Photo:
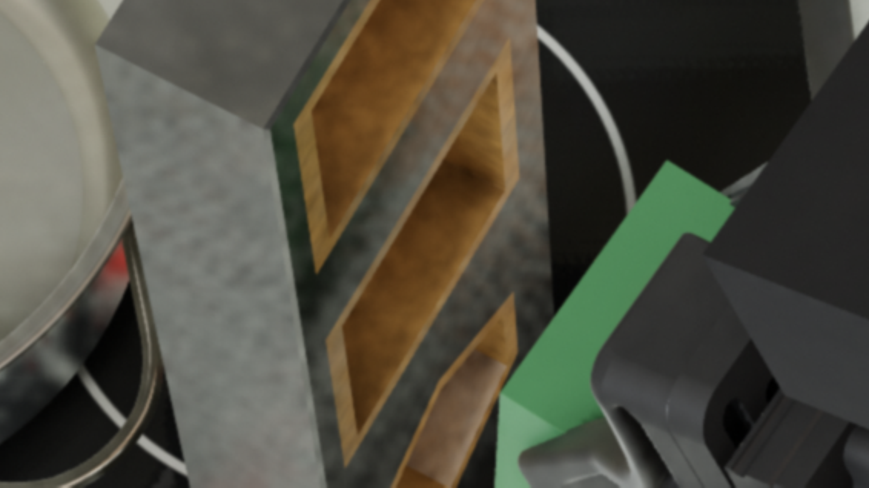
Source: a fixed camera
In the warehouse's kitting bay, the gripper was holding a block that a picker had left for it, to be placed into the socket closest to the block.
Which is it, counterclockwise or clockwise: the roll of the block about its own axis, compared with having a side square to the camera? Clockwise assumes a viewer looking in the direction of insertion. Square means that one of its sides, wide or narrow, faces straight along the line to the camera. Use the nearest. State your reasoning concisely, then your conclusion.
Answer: Across its leading end, its midline runs from [496, 445] to [660, 215]
Square to the camera, that would run from [500, 455] to [658, 203]
So it's rolled about 19° clockwise
Answer: Clockwise
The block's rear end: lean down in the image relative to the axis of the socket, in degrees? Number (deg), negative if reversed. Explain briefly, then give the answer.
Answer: Leading end at [579, 329]
10 mm back along its center line: [644, 370]
If it were straight, that would be at [648, 364]
The difference has a component of 7.1 px down in the image
At about 7.87 px/mm, that's 7.1 / 7.87 = 0.9 mm
Its rear end leans asin(0.9 / 10) = 5° that way, so its leading end points up in the image
Answer: 5
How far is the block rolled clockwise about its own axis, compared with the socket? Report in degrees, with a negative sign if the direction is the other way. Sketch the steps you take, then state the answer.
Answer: Across its leading end, its midline runs from [496, 445] to [660, 215]
Matched to the socket, that would run from [496, 446] to [660, 214]
So it's rolled about 1° clockwise
Answer: 1
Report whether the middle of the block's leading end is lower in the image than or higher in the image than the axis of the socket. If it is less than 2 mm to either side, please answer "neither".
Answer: neither
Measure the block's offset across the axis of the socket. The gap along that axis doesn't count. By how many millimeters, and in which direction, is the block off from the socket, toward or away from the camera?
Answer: 3.4 mm toward the camera
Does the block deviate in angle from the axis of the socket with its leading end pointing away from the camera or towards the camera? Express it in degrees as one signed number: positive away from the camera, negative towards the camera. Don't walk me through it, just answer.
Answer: -1
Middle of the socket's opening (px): [426, 256]
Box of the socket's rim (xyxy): [342, 71, 505, 435]
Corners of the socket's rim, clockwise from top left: [496, 71], [505, 189], [357, 435], [342, 326]
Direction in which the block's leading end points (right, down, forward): [-0.83, -0.51, 0.20]
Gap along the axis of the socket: 22.9 mm
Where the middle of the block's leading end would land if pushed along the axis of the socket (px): [422, 249]
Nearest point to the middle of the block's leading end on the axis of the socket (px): [582, 335]
